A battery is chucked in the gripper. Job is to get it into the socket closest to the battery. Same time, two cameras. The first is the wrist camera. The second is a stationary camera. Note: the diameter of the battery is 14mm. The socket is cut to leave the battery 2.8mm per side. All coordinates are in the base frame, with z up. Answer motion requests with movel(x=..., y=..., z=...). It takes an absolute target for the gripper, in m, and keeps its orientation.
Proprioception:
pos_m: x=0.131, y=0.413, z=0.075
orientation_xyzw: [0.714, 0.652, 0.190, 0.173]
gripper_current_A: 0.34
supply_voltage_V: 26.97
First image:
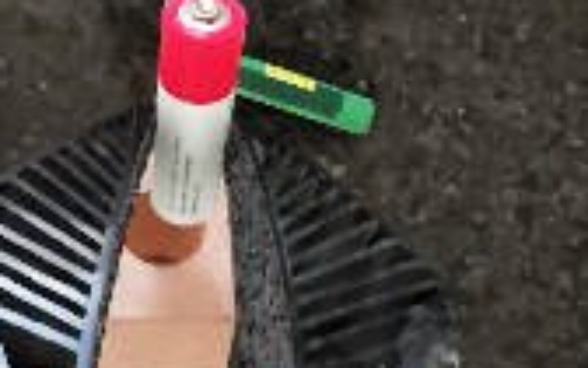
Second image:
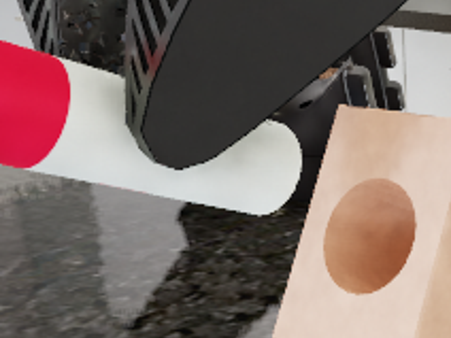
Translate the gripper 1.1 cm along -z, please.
movel(x=0.131, y=0.413, z=0.064)
